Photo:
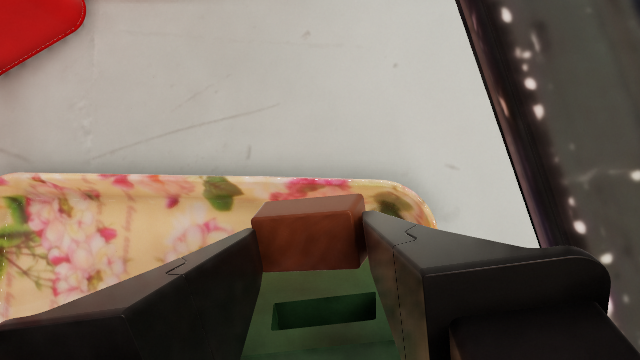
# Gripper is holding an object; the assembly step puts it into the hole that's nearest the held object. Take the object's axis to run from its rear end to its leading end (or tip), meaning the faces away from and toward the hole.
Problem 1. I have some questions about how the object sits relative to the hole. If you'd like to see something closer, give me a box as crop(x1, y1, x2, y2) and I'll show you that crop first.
crop(230, 150, 440, 360)
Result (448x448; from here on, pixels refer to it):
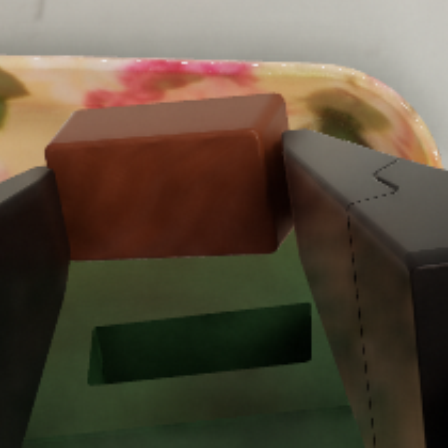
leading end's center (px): [182, 246]
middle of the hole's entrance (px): [199, 343]
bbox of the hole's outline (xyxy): [87, 303, 311, 384]
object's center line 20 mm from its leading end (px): [161, 122]
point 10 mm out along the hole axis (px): [190, 288]
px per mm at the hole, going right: 6.3
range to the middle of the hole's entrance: 15.8 cm
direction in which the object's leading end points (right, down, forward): [0.16, 0.97, 0.21]
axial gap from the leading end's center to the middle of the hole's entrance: 18 mm
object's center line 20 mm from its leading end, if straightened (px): [161, 126]
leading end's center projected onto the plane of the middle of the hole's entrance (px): [200, 344]
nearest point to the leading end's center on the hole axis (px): [182, 245]
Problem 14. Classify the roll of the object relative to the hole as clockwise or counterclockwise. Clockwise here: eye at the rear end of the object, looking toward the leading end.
clockwise
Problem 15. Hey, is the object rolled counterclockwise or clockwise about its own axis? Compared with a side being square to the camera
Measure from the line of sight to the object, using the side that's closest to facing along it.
clockwise
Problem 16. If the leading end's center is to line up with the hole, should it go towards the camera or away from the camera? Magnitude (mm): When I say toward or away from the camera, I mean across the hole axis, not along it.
0 mm
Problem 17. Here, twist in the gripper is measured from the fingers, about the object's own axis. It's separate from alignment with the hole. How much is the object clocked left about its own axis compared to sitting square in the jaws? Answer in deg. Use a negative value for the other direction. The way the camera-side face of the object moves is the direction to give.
13
